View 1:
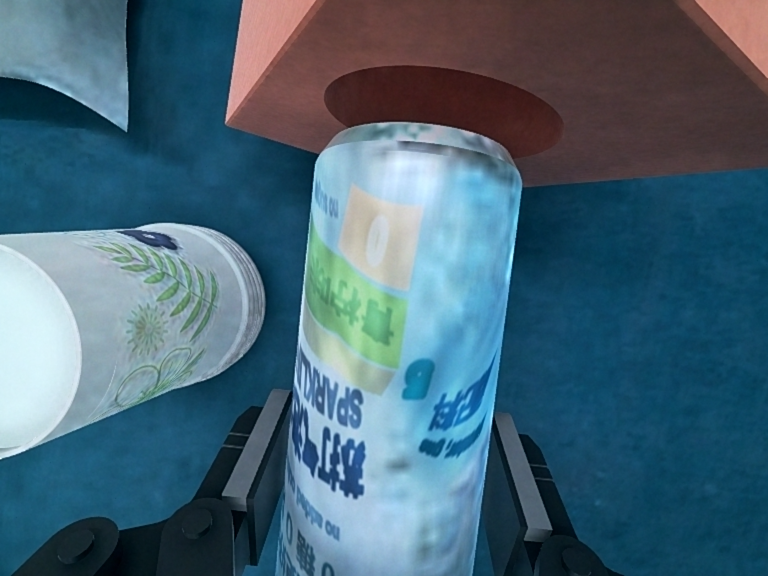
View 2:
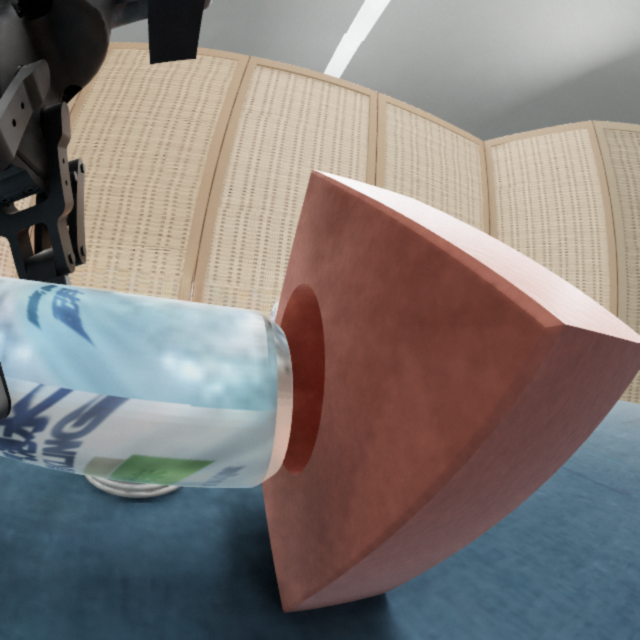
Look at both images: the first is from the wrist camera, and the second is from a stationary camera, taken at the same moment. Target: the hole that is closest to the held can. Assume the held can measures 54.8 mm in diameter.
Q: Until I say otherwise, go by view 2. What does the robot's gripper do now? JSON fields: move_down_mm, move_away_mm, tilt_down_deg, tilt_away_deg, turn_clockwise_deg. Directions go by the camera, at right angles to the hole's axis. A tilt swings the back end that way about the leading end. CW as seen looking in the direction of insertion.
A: {"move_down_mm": -7.1, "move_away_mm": -5.1, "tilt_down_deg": 0, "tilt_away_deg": 4, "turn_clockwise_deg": 0}
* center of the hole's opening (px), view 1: [439, 125]
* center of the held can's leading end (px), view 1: [419, 154]
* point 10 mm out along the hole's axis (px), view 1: [432, 165]
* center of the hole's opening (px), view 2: [291, 378]
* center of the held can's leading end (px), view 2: [269, 399]
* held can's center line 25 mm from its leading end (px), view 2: [189, 394]
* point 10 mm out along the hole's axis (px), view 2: [259, 376]
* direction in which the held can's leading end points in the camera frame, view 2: [0.92, 0.12, 0.38]
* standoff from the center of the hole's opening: 0.57 cm
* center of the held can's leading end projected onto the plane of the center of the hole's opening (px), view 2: [286, 400]
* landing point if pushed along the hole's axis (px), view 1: [423, 133]

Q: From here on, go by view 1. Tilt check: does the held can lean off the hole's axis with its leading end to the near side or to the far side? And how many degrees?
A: 1° to the far side

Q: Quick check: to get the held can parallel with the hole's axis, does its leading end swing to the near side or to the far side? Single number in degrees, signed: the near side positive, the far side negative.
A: +1

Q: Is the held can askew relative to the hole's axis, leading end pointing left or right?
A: left

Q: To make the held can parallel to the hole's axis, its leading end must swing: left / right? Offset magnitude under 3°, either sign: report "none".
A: right

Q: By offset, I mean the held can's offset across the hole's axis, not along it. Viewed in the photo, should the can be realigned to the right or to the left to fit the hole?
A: Right
